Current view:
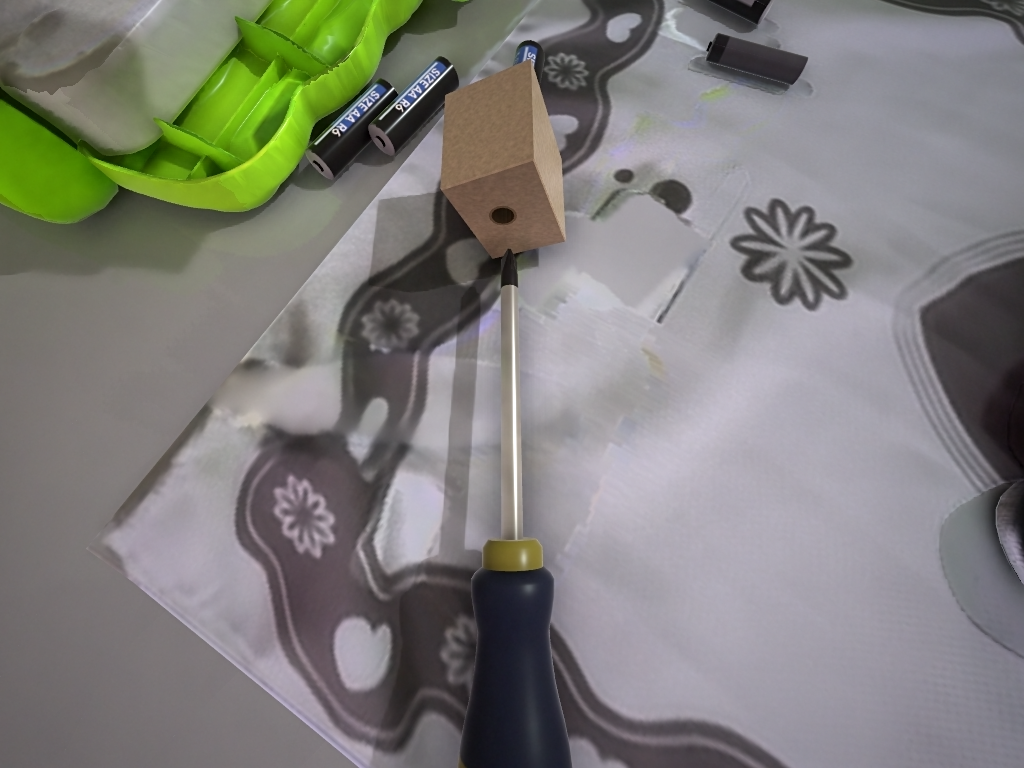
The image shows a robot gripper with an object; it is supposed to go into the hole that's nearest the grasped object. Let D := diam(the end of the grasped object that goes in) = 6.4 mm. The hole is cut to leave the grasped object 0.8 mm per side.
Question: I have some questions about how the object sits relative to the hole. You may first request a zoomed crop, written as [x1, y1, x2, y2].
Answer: [460, 200, 600, 340]
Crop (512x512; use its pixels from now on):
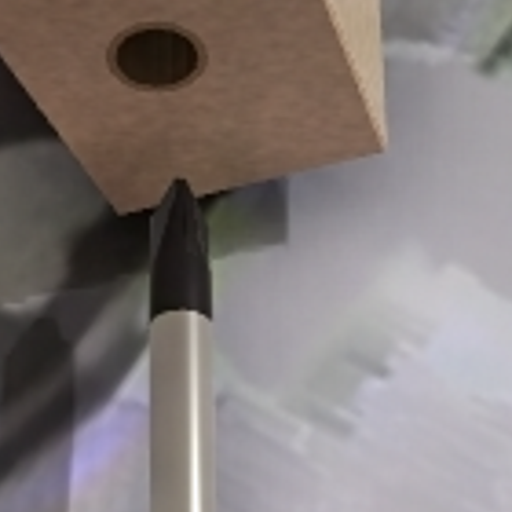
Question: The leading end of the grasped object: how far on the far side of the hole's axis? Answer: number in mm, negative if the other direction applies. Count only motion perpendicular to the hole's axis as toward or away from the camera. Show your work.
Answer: Leading end at [179, 182], hole at [156, 58]
Gap along the axis ≈ 7.4 mm
Pushed straight in, it lands at [178, 118]
Its miss has a component of 60.4 px farther from the camera
Scale that way ≈ 6.81 px/mm
Offset = 60.4 / 6.81 = 8.9 mm
So: +8.9
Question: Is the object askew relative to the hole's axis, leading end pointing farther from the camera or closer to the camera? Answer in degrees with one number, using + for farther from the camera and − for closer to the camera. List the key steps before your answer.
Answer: Leading end at [179, 182]
30 mm back along its center line: [182, 448]
If it were straight, that would be at [181, 455]
The difference has a component of 7.5 px closer to the camera
At about 4.41 px/mm, that's 7.5 / 4.41 = 1.7 mm
Its back end leans asin(1.7 / 30) = 3° that way, so its leading end points farther from the camera
So: +3
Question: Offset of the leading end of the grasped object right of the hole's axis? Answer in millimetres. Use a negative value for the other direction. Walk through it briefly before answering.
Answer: Leading end at [179, 182], hole at [156, 58]
Gap along the axis ≈ 7.4 mm
Pushed straight in, it lands at [178, 118]
Its miss has a component of 21.8 px right
Scale that way ≈ 10.06 px/mm
Offset = 21.8 / 10.06 = 2.2 mm
So: +2.2
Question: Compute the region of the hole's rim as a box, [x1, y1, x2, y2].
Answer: [115, 28, 197, 86]
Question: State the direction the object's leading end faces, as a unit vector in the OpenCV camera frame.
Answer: [-0.01, -0.95, 0.31]
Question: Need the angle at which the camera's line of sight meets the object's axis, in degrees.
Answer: 52
